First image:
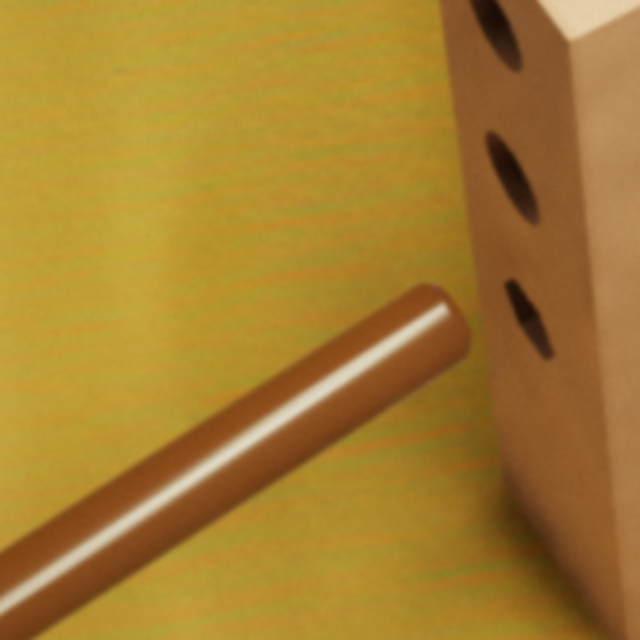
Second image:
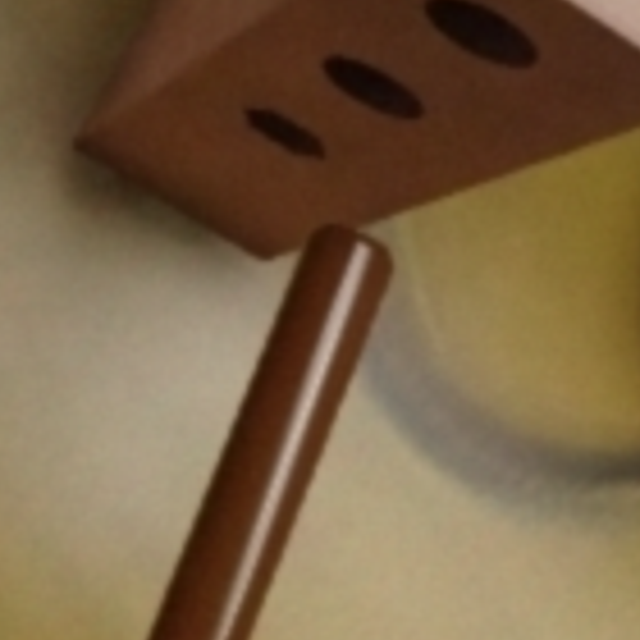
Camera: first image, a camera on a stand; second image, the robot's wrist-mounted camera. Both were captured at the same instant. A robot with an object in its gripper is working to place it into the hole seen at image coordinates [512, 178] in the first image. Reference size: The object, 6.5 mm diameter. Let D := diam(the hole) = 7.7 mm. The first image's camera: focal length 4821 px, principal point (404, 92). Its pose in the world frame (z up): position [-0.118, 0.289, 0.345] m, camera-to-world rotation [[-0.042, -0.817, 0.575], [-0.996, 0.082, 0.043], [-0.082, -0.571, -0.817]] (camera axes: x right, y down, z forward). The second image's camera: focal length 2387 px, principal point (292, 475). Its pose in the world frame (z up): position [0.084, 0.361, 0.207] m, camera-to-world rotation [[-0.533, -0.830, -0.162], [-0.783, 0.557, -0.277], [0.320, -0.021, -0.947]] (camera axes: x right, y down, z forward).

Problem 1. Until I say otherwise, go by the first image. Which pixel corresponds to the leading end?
(451, 314)

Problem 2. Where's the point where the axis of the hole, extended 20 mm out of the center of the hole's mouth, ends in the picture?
(271, 305)

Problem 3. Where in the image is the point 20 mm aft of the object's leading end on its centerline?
(223, 462)

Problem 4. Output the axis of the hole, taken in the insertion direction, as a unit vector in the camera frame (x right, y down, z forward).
[0.87, -0.45, 0.23]

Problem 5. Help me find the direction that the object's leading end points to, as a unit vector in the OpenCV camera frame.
[0.81, -0.51, 0.29]

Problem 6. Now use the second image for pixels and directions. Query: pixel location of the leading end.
(355, 240)

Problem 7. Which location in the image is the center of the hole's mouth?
(372, 88)

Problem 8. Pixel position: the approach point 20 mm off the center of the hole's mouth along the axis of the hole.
(237, 344)

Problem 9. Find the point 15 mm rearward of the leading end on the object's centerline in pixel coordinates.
(277, 438)

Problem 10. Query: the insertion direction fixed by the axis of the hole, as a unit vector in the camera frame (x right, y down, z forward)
[0.45, -0.88, 0.17]

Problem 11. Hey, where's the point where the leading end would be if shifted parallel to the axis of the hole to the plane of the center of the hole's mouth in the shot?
(409, 137)

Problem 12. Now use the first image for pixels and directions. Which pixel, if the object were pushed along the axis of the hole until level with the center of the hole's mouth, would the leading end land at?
(551, 261)

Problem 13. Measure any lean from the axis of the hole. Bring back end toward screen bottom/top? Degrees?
Toward screen top, 4.7°

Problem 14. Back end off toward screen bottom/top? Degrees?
Toward screen bottom, 4.7°

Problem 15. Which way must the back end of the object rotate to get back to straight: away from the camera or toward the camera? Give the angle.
Away from the camera, 3.7°

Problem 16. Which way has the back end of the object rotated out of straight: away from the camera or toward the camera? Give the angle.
Toward the camera, 3.7°

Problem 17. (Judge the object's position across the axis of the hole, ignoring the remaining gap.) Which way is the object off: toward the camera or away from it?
Away from the camera, 1.2 mm.

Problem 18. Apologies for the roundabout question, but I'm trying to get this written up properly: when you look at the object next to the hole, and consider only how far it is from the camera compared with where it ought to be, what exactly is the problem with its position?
It's too far from the camera

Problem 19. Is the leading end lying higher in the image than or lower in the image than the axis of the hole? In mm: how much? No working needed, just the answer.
6.6 mm lower

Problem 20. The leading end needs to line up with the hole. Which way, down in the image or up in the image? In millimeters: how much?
6.6 mm up

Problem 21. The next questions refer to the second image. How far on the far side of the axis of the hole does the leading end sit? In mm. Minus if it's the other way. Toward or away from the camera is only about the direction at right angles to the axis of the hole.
5.5

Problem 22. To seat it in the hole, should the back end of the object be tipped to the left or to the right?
left

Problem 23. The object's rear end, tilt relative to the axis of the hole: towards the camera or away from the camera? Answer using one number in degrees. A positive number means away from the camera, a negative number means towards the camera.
0.7
